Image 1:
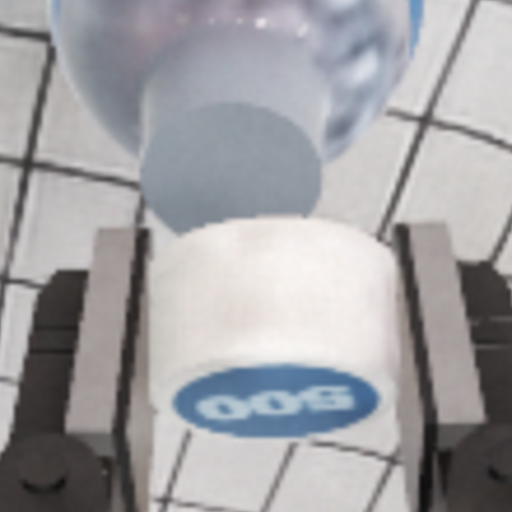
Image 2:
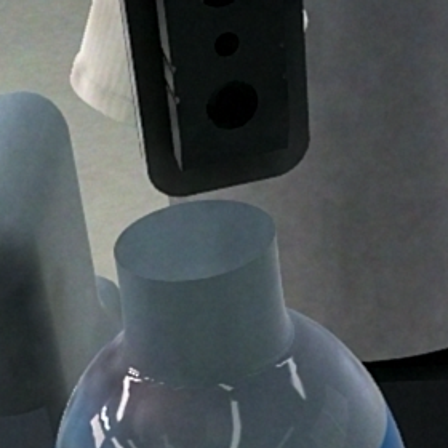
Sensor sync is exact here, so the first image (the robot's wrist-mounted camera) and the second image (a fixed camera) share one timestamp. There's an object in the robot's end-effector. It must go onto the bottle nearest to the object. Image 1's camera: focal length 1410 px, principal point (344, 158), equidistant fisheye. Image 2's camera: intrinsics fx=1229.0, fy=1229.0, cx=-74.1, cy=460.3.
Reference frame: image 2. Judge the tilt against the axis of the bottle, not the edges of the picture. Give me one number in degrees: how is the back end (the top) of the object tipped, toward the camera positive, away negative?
-3°
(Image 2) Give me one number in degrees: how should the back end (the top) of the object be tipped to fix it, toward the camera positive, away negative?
+3°
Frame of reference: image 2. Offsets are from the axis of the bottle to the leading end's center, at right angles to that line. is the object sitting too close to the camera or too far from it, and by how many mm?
too far from the camera, 5.3 mm
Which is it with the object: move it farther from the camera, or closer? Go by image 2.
Move it closer to the camera, 5.3 mm.
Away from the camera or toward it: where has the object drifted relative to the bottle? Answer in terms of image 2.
Away from it
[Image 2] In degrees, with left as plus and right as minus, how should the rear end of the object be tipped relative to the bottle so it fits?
+23°
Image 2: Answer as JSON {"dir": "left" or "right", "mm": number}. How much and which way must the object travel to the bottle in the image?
{"dir": "right", "mm": 0.7}
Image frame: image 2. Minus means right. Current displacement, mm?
0.7 mm
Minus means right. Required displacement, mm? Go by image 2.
-0.7 mm
